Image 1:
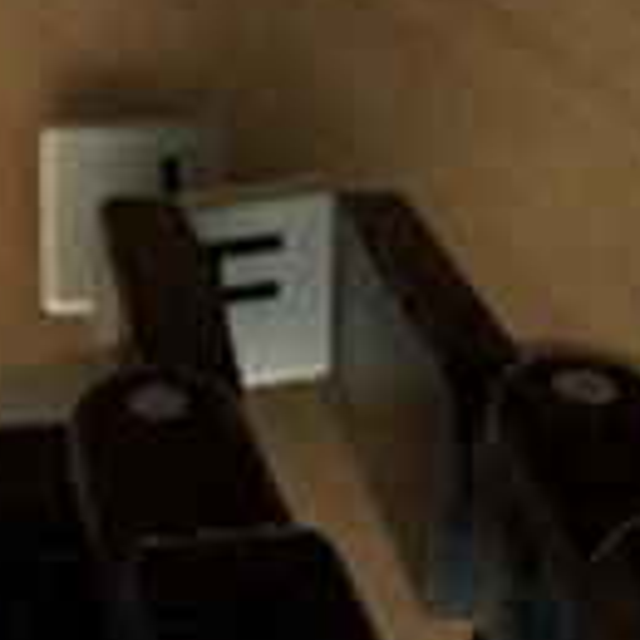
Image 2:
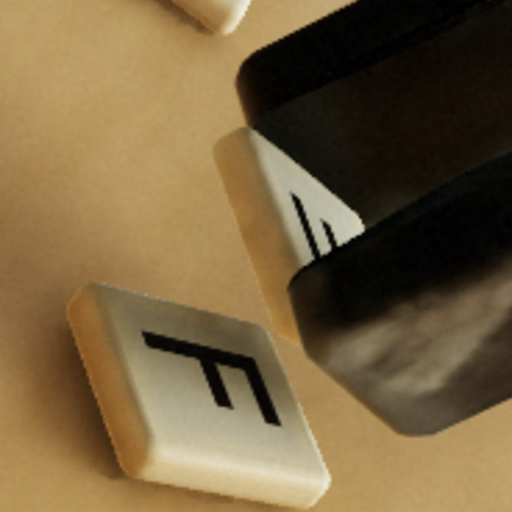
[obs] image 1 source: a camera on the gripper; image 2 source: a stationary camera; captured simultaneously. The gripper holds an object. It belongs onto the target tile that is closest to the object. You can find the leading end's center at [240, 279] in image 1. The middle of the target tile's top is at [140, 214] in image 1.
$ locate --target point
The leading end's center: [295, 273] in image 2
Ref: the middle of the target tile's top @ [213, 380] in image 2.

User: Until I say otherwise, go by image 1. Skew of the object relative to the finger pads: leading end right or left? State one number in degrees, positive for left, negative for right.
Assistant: 0
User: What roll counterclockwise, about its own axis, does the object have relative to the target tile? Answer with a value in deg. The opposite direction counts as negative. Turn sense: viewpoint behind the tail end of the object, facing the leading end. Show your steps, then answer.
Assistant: Across its leading end, its midline runs from [141, 293] to [337, 264]
Matched to the target tile, that would run from [141, 278] to [337, 279]
So it's rolled about 9° counterclockwise
Answer: 9
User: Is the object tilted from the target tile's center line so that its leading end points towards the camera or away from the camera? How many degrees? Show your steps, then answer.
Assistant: Leading end at [240, 279]
10 mm back along its center line: [261, 318]
If it were straight, that would be at [275, 278]
The difference has a component of 15.6 px towards the camera
At about 10.68 px/mm, that's 15.6 / 10.68 = 1.5 mm
Its tail end leans asin(1.5 / 10) = 9° that way, so its leading end points away from the camera
Answer: away, 9 degrees
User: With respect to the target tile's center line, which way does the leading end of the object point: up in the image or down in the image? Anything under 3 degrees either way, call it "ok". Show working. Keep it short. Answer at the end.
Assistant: Leading end at [240, 279]
10 mm back along its center line: [261, 318]
If it were straight, that would be at [275, 278]
The difference has a component of 38.7 px down in the image
At about 11.32 px/mm, that's 38.7 / 11.32 = 3.4 mm
Its tail end leans asin(3.4 / 10) = 20° that way, so its leading end points up in the image
Answer: up
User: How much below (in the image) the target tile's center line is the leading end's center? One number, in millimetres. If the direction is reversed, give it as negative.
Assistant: 6.9
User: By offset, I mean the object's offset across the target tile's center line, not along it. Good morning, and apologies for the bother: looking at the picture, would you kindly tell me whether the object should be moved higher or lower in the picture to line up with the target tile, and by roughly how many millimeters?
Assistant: Higher, by 6.9 mm
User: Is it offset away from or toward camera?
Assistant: Away
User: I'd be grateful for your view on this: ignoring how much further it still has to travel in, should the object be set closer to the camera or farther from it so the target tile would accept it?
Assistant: closer
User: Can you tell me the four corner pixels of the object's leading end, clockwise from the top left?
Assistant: [130, 199], [329, 170], [346, 356], [152, 384]
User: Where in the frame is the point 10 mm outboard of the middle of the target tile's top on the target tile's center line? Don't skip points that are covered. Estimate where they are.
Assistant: [169, 209]
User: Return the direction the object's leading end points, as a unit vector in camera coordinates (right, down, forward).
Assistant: [-0.06, -0.23, 0.97]
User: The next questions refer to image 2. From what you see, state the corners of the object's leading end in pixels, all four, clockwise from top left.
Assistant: [201, 139], [316, 216], [383, 397], [272, 338]
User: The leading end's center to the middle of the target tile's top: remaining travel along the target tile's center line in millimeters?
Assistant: 7.1 mm
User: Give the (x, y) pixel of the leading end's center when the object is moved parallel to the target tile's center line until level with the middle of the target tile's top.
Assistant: [249, 329]
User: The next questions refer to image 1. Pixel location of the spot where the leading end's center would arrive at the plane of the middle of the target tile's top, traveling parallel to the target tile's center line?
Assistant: [217, 279]
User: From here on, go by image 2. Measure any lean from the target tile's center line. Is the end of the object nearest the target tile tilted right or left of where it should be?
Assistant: left
